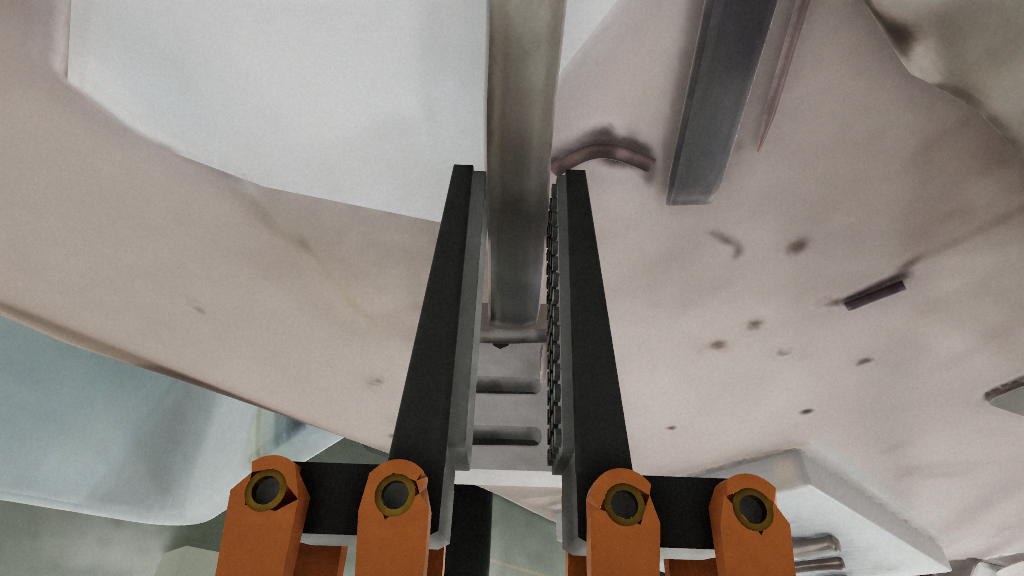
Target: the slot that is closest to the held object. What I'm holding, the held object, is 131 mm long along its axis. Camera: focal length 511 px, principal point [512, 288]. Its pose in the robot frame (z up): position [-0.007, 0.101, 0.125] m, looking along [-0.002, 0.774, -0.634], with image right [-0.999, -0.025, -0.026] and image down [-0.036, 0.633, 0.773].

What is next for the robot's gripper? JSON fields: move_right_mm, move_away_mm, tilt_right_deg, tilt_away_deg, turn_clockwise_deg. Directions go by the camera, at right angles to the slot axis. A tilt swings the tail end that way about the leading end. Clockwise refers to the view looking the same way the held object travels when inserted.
{"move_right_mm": -2.9, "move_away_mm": -0.1, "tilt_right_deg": 0, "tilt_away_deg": -7, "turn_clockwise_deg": 0}
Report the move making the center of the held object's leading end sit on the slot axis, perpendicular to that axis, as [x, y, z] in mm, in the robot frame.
[2.9, 0.0, 0.1]
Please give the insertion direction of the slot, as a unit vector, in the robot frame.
[0.00, 1.00, 0.00]
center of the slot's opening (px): [498, 385]
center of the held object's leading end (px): [506, 380]
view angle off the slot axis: 29°
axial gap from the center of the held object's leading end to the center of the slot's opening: 3.1 mm
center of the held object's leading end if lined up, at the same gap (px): [498, 380]
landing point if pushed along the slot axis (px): [506, 385]
